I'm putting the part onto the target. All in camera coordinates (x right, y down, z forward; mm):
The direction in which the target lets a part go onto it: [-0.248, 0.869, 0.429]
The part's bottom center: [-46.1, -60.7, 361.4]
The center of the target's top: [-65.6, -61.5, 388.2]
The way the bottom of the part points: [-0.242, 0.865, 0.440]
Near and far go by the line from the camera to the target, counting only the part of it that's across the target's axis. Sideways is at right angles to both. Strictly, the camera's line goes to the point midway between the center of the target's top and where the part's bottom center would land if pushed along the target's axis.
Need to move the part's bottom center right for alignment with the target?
No

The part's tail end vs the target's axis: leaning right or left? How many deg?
0 degrees

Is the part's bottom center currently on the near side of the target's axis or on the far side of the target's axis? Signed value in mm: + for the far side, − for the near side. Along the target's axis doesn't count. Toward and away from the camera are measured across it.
-25.5
